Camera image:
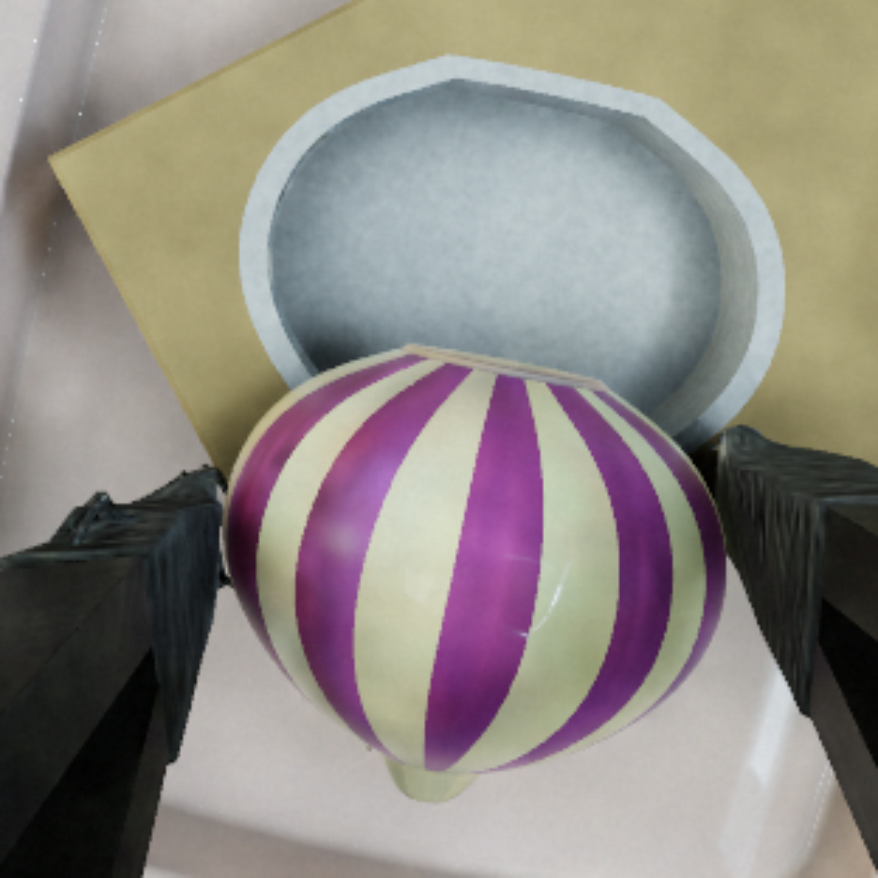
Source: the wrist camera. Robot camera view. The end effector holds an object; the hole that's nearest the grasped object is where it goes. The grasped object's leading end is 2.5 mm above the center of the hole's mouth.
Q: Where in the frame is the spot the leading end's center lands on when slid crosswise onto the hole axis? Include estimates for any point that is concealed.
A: (517, 286)
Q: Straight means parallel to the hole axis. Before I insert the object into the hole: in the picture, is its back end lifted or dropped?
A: Lifted
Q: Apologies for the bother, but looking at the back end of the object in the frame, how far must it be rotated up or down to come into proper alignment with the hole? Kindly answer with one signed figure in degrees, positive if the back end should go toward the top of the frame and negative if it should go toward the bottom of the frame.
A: -3°
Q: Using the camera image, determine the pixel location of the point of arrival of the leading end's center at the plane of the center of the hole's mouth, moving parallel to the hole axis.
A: (466, 540)
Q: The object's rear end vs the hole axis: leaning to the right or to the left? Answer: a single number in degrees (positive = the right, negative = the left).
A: -3
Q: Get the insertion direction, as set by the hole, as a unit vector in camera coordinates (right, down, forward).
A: [-0.07, -0.05, 1.00]
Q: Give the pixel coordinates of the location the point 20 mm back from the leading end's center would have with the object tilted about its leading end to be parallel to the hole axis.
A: (492, 597)
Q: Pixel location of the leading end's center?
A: (469, 545)
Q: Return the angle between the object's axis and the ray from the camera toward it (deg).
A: 12
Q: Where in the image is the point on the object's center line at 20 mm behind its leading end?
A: (482, 586)
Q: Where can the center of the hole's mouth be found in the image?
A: (514, 285)
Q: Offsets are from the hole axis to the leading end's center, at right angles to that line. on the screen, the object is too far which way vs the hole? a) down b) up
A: a
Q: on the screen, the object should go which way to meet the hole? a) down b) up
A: b
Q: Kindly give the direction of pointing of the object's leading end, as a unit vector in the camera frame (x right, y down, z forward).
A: [-0.02, 0.00, 1.00]
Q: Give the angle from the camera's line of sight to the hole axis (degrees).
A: 9
